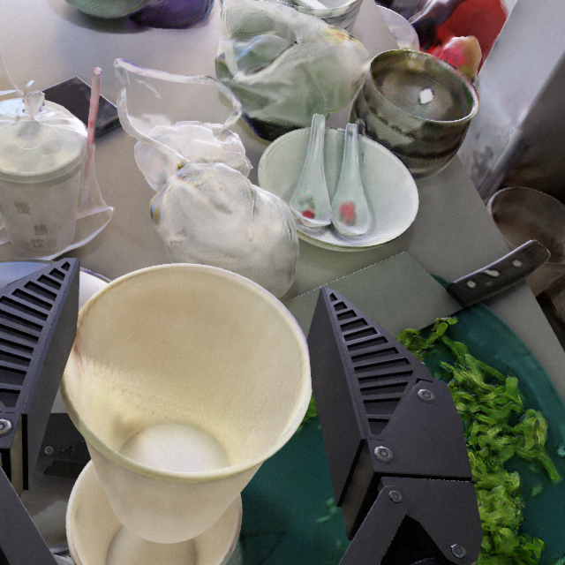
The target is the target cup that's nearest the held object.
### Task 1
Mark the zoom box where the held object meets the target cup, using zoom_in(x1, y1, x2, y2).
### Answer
zoom_in(0, 225, 340, 565)
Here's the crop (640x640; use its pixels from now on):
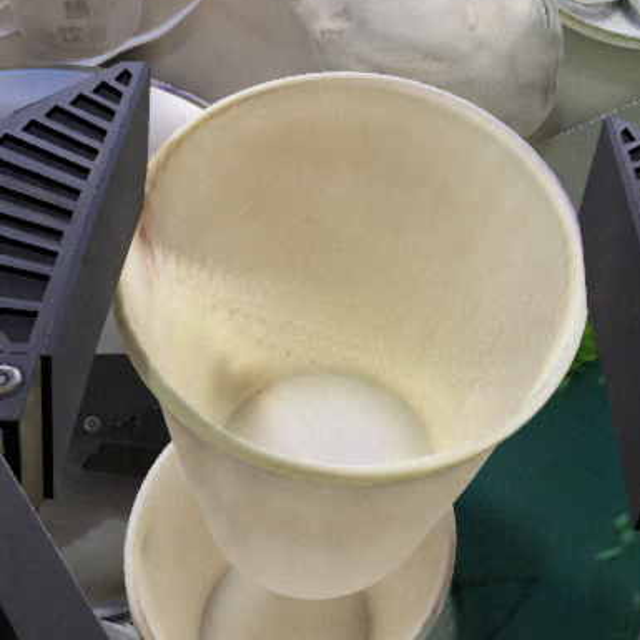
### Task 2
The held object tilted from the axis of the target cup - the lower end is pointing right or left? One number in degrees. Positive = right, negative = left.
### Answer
0
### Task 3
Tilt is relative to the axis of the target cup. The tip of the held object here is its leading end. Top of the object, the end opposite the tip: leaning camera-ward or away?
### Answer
Away
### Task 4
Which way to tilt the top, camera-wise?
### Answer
Toward the camera.
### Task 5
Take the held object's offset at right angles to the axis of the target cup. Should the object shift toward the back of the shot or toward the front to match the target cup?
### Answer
Toward the front
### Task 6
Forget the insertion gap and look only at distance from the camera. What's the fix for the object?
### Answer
Move it toward the camera.
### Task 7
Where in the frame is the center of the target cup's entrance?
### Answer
(295, 535)
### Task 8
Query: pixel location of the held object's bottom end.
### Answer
(320, 483)
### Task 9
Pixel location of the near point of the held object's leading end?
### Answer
(304, 600)
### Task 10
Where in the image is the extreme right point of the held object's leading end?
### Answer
(433, 494)
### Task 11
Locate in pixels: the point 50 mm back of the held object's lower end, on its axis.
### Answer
(337, 384)
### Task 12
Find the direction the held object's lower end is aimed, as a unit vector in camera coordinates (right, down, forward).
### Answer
[-0.20, 0.63, 0.75]
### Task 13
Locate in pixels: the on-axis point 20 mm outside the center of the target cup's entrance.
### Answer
(298, 509)
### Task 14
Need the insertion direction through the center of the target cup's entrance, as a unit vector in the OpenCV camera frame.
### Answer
[-0.20, 0.59, 0.78]
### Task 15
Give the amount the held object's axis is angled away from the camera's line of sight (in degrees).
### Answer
22°
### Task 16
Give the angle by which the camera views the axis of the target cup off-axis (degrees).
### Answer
17°
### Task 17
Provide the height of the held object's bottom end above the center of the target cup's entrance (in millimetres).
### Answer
26.1 mm
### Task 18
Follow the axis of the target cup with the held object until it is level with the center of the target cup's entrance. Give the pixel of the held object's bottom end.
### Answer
(314, 519)
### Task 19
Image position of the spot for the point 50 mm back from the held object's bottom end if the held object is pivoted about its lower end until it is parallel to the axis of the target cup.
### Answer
(335, 396)
